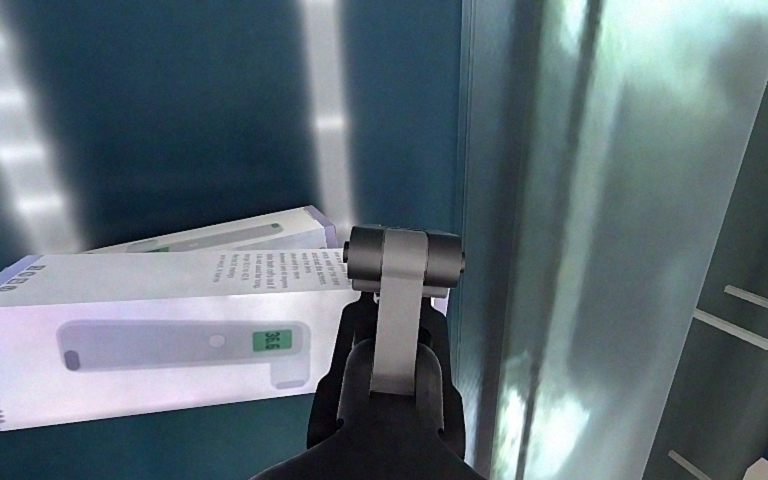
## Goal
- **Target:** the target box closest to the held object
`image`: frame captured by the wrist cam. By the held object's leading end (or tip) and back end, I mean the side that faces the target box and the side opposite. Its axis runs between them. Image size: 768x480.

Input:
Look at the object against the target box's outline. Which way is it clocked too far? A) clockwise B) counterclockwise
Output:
A

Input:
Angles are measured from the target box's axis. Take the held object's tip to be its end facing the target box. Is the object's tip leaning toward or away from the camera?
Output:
It's leaning away from the camera.

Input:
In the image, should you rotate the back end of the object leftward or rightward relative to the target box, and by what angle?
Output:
Rightward, 10.0°

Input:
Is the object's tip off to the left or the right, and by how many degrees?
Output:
The right, 10.0°

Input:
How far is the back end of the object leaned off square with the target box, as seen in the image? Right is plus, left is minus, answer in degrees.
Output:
-10.0°

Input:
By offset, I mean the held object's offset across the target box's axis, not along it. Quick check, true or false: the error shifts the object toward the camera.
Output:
True

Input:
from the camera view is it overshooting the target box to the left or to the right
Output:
to the right

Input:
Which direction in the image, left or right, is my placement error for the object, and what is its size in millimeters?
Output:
Right, 26 mm
